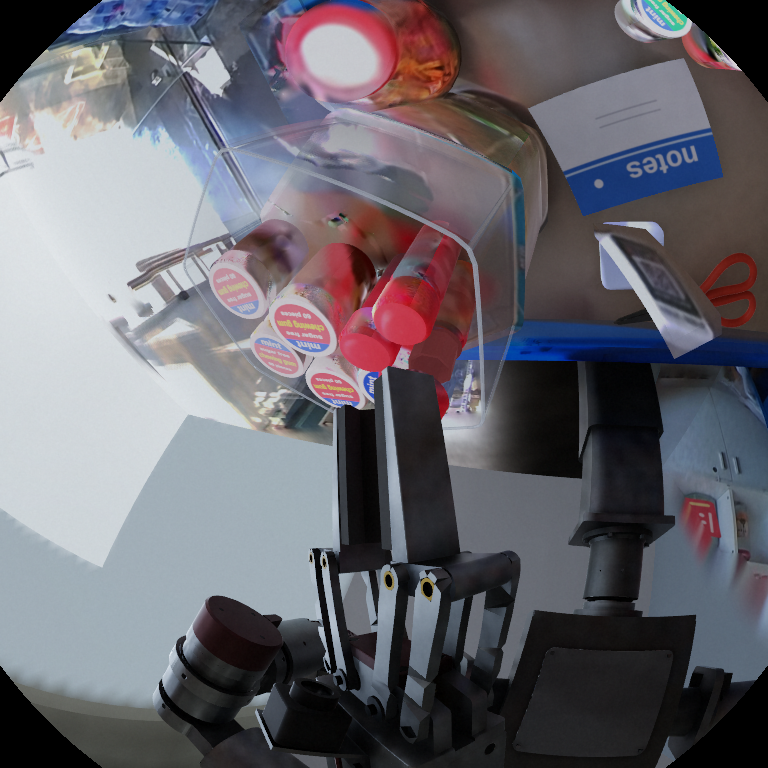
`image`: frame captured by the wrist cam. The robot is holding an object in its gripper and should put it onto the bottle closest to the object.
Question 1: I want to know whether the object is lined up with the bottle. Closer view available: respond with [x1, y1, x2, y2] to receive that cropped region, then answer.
[360, 320, 470, 430]
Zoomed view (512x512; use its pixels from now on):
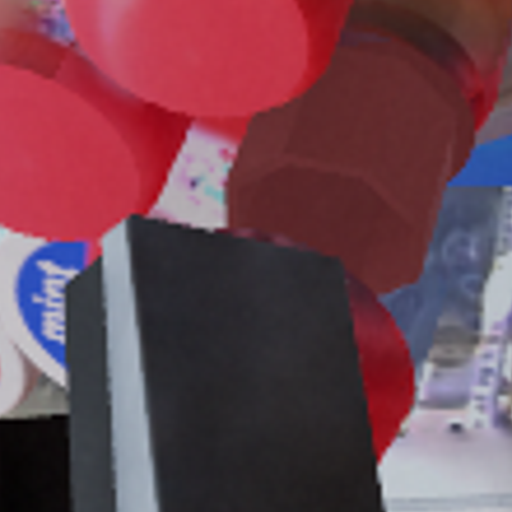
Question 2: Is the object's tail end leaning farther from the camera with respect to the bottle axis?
no
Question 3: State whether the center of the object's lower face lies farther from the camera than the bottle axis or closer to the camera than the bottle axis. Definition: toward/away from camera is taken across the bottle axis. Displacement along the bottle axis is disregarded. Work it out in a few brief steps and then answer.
Leading end at (282, 343), bottle at (323, 232)
Gap along the axis ≈ 17.1 mm
Pushed straight on, it lands at (325, 218)
Its miss has a component of 13.6 px closer to the camera
Scale that way ≈ 5.94 px/mm
Offset = 13.6 / 5.94 = 2.3 mm
So: closer
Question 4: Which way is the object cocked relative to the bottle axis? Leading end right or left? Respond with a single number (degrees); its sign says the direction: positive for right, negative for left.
11
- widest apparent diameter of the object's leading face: 288 px
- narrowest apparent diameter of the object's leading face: 187 px
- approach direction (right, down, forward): [0.34, -0.76, 0.56]
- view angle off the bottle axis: 51°
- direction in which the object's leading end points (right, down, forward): [0.50, -0.61, 0.61]
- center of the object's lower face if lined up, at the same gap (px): (279, 356)
